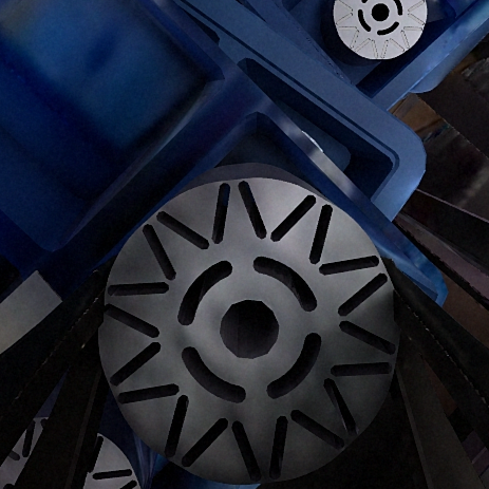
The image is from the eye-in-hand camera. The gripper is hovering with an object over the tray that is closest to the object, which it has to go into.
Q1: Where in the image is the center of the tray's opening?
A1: (263, 288)

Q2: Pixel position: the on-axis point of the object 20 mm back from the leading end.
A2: (248, 288)

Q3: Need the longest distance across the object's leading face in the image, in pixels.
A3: 201 px

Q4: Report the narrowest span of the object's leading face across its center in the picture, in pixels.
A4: 196 px

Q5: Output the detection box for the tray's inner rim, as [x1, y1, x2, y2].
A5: [76, 103, 445, 463]

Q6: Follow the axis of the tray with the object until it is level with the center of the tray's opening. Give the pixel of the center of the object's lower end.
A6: (246, 253)

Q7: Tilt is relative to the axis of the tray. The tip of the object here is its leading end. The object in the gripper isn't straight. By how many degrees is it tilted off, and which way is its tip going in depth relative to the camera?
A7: 4°, tip away from the camera

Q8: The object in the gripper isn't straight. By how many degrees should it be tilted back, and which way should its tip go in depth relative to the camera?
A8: 4°, tip toward the camera

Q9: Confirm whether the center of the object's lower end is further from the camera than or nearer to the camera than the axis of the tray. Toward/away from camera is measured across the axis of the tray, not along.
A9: nearer

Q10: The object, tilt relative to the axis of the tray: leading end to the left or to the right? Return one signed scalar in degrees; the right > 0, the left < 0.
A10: 0
